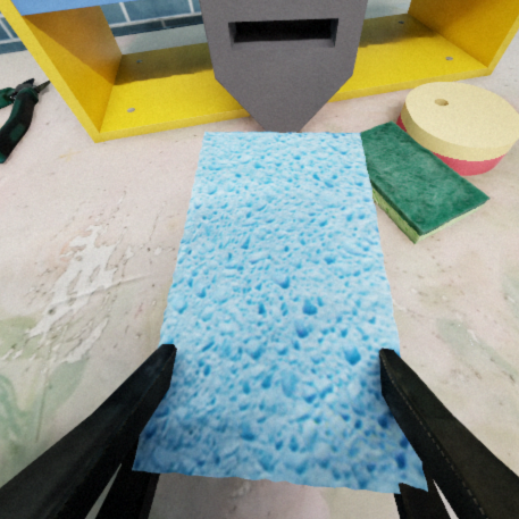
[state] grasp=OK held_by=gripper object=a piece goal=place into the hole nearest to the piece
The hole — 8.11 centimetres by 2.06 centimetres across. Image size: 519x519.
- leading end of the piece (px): [280, 140]
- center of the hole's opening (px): [282, 35]
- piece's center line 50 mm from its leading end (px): [279, 233]
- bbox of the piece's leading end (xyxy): [204, 130, 360, 150]
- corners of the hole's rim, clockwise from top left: [227, 22], [338, 18], [334, 47], [231, 50]
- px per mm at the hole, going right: 1.3
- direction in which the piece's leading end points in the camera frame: [0.04, -0.85, 0.53]
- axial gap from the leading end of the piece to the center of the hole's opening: 116 mm
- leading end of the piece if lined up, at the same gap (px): [281, 135]
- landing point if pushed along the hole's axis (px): [282, 39]
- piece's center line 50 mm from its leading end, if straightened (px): [279, 226]

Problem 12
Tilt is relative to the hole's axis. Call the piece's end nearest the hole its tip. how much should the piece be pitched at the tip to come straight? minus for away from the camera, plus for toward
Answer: -6.8°

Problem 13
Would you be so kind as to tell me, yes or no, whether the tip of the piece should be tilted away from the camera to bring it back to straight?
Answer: Yes

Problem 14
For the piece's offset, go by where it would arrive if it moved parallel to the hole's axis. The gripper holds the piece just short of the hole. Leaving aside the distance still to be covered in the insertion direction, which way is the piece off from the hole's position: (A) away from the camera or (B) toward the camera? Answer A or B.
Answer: A
